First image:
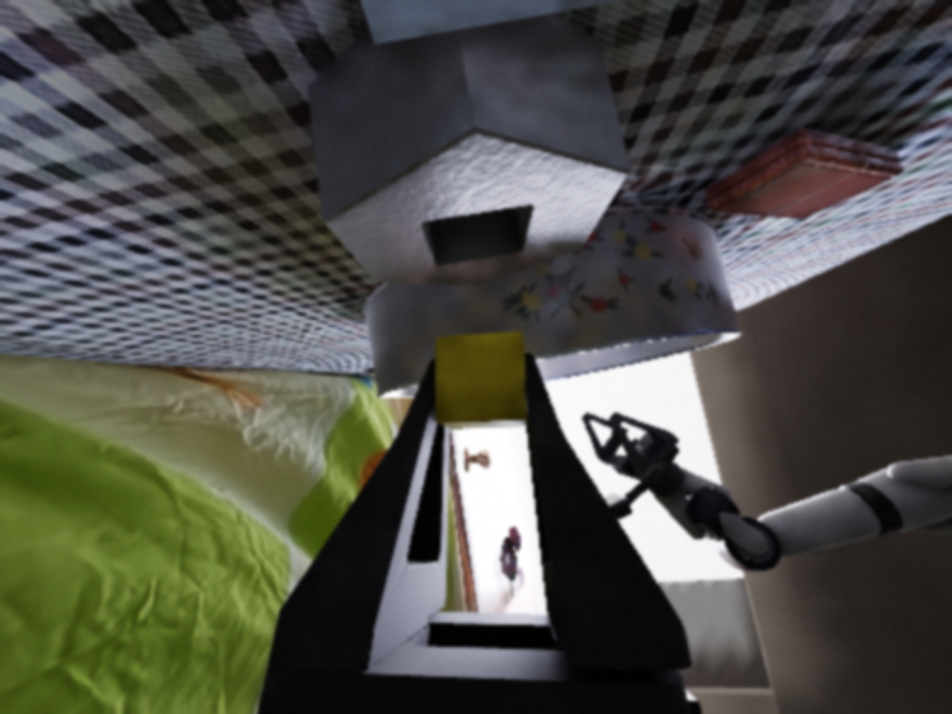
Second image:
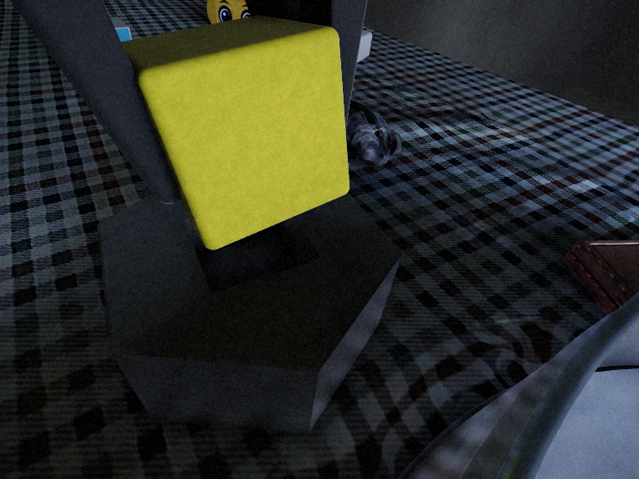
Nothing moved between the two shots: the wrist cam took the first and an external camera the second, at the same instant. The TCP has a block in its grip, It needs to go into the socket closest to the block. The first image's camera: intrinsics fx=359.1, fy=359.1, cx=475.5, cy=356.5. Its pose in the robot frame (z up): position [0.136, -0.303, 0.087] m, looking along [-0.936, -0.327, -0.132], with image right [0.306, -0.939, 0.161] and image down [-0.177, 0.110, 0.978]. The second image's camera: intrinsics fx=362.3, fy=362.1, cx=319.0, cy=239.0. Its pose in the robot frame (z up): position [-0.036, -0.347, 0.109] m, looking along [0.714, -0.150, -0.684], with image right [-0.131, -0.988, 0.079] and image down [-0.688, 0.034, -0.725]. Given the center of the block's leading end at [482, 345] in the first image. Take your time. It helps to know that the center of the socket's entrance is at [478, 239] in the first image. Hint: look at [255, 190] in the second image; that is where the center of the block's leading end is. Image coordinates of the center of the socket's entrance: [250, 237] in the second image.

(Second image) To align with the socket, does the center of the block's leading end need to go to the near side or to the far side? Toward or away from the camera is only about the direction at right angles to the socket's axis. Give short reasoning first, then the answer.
The second image: leading end at [255, 190], socket at [250, 237]
The first image: leading end at [482, 345], socket at [478, 239]
Let g be the gap along the axis, d the offset away from the second image's camera, and s the offset to the right in the second image
s ≈ 1.8 mm
In the second image it looks 9.0 mm out along the axis: 0.73 g + 0.68 d - 0.01 s = 9.0
In the first image it looks 34.5 mm out along the axis: 0.9 g - 0.4 d + 0.15 s = 34.5
Solving: g = 29.7 mm, d = -18.7 mm
Answer: far side

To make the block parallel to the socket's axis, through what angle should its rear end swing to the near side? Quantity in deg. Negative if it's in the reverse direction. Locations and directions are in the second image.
6

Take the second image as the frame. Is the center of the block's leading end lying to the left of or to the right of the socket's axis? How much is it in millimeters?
right, 1.8 mm

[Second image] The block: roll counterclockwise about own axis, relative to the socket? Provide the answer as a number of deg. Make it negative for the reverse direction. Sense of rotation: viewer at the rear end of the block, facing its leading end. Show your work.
Across its leading end, its midline runs from [186, 217] to [315, 168]
Matched to the socket, that would run from [185, 214] to [317, 170]
So it's rolled about 5° counterclockwise
Answer: 5
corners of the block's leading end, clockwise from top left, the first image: [434, 335], [523, 329], [522, 354], [450, 358]
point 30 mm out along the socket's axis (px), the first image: [494, 334]
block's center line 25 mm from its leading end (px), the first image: [485, 419]
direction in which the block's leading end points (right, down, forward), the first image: [-0.03, -0.96, 0.27]
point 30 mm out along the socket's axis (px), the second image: [243, 142]
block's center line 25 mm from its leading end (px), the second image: [220, 49]
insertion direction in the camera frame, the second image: [-0.08, 0.72, 0.68]
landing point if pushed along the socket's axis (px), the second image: [260, 287]
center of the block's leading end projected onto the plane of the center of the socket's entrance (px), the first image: [468, 264]

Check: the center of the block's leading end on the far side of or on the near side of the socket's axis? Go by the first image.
far side
